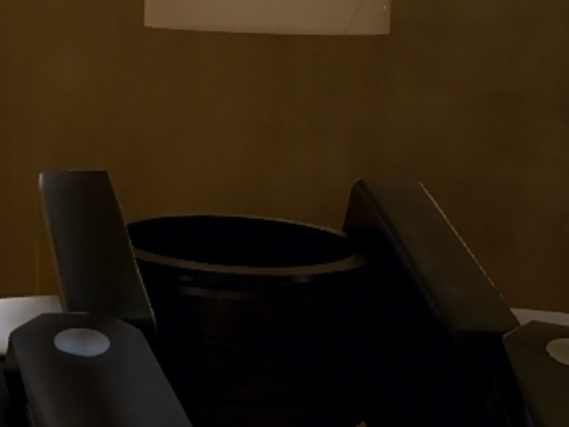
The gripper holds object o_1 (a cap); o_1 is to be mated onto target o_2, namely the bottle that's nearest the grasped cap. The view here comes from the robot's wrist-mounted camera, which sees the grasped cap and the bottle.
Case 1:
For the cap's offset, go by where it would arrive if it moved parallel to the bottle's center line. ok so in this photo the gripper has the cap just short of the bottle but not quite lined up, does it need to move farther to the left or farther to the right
farther to the right
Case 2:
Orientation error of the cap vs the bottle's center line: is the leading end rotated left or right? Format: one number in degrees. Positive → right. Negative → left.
+1
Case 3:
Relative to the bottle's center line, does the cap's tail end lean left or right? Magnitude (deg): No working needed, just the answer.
Left, 1°
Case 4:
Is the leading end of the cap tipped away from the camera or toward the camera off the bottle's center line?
Toward
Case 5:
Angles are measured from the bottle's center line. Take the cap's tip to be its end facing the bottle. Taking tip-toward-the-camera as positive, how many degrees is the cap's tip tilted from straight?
2 degrees
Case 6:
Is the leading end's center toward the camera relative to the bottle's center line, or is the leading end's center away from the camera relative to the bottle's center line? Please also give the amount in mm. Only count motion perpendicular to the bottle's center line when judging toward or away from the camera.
Can't tell exactly from this view: somewhere between 16 mm toward and 6 mm away. I'd look again from closer, or from another side.
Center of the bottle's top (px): [264, 29]
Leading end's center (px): [235, 239]
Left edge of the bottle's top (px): [142, 25]
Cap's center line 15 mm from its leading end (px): [228, 375]
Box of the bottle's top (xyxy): [146, 23, 388, 35]
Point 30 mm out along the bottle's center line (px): [252, 313]
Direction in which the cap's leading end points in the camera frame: [0.03, -0.99, -0.14]
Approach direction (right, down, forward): [0.03, -1.00, -0.10]
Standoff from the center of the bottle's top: 22 mm
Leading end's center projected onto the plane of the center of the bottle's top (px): [244, 27]
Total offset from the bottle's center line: 3 mm
